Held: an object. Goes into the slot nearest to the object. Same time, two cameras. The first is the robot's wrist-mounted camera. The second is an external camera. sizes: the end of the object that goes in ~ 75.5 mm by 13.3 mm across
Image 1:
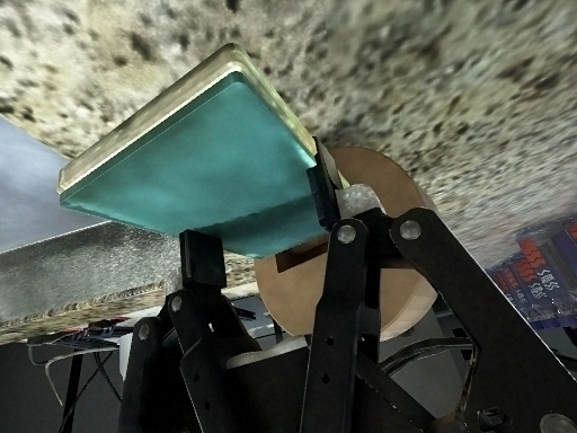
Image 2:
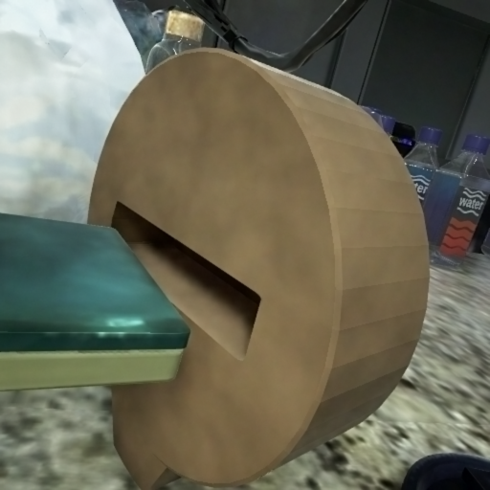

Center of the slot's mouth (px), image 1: (321,239)
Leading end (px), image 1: (307,231)
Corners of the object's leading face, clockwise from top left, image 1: (257,242), (359,198), (367,217), (260,260)
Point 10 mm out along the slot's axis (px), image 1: (312,236)
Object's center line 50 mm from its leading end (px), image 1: (263,207)
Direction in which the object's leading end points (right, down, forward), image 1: [0.47, 0.27, 0.84]
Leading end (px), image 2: (140,286)
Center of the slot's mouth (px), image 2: (167,265)
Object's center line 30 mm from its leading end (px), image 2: (25,279)
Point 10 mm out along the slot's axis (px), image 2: (137,267)
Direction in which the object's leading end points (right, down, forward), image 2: [0.83, 0.11, 0.54]
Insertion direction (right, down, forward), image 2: [0.74, -0.01, 0.68]
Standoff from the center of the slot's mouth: 9.8 mm
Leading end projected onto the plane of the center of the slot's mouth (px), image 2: (169,284)
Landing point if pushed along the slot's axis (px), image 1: (316,234)

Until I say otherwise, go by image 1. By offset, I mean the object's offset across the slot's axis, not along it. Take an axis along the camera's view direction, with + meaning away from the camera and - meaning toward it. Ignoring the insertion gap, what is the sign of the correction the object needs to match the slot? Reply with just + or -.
-

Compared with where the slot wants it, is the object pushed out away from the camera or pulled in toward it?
Pushed out

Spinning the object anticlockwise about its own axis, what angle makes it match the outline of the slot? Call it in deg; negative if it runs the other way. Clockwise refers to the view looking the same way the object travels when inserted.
-0.6

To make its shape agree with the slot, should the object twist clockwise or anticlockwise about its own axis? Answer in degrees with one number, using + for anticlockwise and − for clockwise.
-0.6

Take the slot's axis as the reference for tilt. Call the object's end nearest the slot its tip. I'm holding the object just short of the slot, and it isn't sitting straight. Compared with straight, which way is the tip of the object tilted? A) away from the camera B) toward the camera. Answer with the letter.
A

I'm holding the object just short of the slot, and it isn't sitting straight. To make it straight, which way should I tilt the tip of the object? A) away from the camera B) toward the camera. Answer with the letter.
B

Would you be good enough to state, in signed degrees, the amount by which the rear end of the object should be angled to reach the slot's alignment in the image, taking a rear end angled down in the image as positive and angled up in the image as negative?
+4.4°

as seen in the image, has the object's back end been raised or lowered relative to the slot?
it's been raised.
